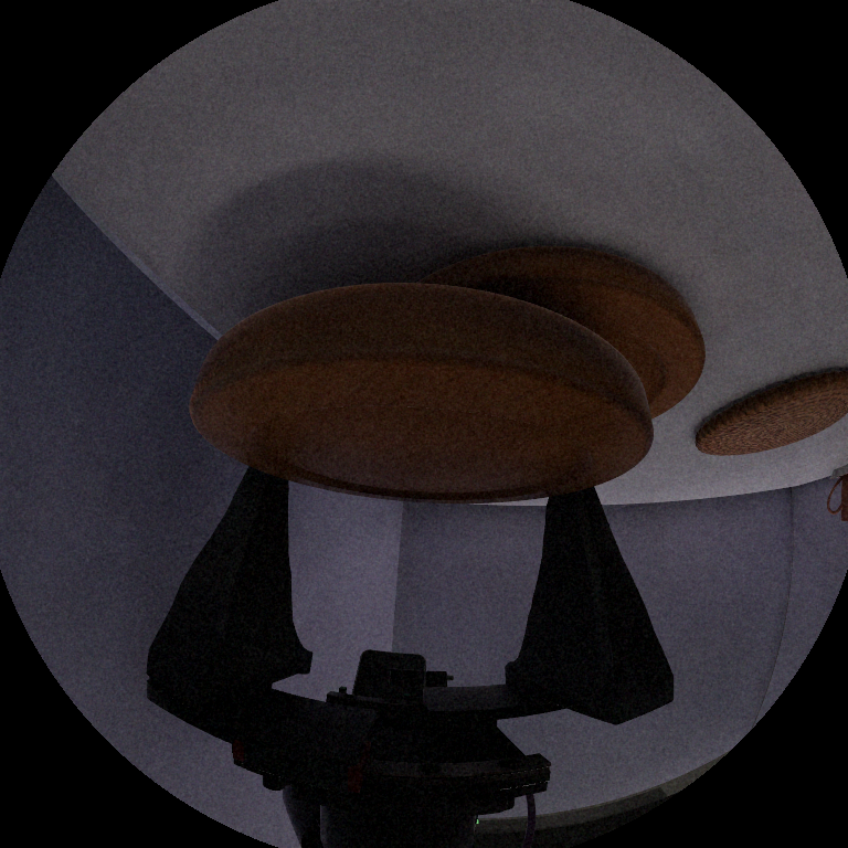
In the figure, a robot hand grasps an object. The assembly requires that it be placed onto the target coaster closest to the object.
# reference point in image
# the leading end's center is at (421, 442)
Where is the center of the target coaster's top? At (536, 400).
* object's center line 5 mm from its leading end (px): (420, 464)
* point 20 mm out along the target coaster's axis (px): (538, 474)
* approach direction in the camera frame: [0.08, -0.95, 0.31]
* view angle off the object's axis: 72.0 degrees
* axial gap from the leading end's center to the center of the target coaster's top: 15.8 mm
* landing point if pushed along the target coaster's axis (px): (427, 377)
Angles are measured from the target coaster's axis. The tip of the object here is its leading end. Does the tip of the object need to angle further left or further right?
Further right
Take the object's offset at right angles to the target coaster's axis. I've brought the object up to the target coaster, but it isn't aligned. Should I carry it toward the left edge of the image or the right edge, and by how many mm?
The right edge, 27.4 mm
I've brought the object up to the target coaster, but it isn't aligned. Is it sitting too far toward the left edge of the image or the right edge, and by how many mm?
The left edge, 27.4 mm
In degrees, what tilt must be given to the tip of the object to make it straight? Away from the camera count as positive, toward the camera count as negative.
-3.0°
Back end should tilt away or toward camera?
away
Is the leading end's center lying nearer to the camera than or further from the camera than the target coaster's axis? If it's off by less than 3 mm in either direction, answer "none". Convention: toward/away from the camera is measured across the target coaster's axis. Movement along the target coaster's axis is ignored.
nearer
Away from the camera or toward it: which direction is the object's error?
Toward the camera.
